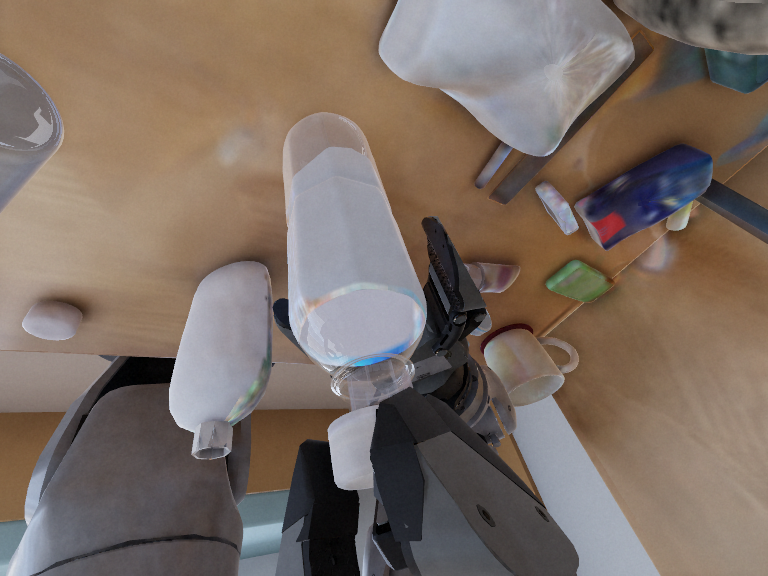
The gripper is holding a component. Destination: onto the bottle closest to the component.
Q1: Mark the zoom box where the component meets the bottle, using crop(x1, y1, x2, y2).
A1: crop(300, 310, 480, 490)
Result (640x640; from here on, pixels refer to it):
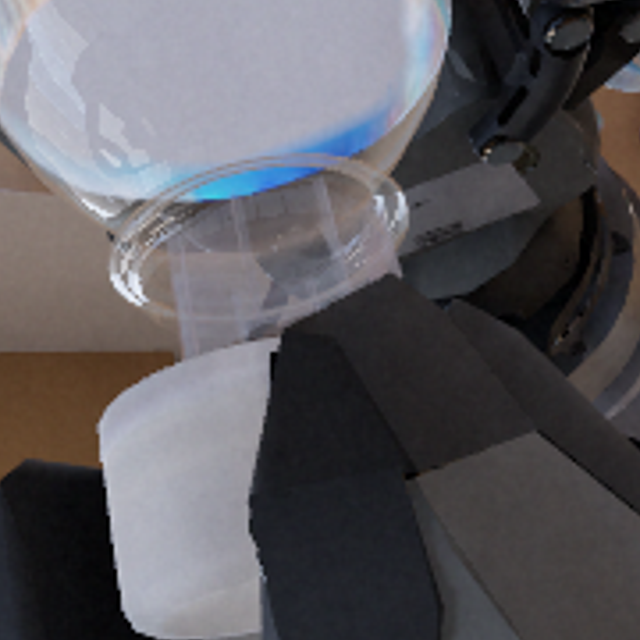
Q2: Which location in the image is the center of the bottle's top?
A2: (300,360)
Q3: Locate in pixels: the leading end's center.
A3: (255,396)
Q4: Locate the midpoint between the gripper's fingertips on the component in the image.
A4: (245,382)
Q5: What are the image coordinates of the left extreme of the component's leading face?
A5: (100,432)
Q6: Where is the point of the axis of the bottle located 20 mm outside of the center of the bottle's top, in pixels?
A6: (347,575)
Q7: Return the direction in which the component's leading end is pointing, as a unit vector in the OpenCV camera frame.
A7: [-0.21, -0.76, 0.61]
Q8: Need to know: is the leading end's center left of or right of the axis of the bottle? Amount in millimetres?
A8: 5.0 mm left
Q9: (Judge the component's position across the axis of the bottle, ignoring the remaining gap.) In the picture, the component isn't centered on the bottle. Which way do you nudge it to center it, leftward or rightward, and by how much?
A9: Rightward, 5.0 mm
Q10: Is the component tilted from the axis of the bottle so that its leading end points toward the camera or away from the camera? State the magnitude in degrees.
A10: 4° toward
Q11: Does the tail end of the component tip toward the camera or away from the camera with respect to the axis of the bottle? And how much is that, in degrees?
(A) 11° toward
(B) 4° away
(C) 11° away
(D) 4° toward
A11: B
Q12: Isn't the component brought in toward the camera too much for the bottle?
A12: Yes
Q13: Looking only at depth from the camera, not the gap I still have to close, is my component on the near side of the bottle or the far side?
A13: It's on the near side.
